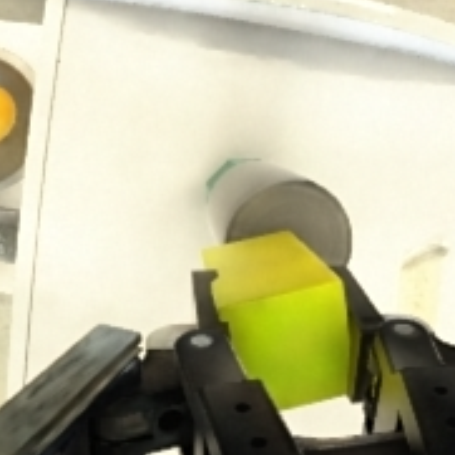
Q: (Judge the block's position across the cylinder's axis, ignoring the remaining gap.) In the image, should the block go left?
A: No

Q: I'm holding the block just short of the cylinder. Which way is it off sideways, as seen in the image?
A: Left.

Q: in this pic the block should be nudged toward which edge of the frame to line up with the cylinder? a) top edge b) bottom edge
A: a

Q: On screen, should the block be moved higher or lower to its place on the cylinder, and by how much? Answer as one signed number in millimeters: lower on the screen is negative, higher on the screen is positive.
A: +10.9 mm

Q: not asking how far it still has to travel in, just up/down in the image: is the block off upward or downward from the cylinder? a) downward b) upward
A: a

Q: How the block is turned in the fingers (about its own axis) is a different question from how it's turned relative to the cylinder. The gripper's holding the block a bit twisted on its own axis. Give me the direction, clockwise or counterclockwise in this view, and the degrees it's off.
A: Counterclockwise, 10.6°

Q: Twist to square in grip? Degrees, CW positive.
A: +10.6°

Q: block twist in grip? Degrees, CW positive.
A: -10.6°

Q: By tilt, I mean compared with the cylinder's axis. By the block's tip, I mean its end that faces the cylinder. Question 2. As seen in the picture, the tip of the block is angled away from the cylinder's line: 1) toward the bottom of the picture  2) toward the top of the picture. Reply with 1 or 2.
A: 1
